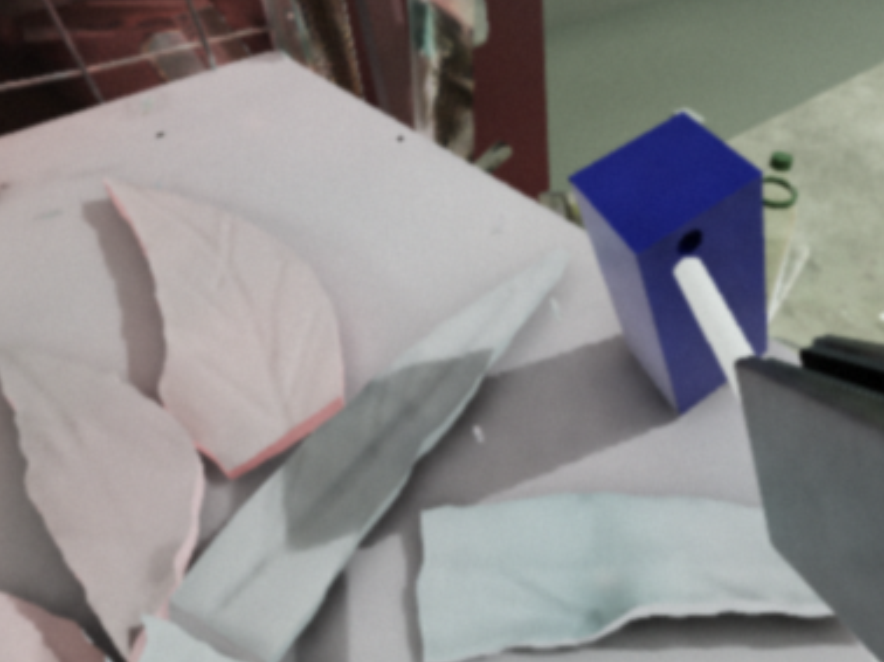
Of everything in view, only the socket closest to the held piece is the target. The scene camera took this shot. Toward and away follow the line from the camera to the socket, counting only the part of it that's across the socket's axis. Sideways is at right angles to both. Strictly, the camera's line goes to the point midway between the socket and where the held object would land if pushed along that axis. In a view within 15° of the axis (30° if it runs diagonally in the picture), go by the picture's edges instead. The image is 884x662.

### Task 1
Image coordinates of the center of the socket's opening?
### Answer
(689, 242)
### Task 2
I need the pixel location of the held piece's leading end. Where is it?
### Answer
(685, 263)
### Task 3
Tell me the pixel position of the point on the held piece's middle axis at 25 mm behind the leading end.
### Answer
(732, 350)
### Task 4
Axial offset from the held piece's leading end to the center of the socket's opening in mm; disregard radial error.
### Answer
3.7 mm
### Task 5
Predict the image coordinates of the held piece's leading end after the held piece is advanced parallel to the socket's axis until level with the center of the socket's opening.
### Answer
(675, 254)
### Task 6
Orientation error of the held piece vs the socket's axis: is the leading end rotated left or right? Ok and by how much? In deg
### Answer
right, 12 deg
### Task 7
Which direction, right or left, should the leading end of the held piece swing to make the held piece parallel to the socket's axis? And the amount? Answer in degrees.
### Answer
left, 12 deg
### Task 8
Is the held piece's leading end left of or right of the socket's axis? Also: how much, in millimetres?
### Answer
left, 4.4 mm
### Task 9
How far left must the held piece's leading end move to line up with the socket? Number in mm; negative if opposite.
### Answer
-4.4
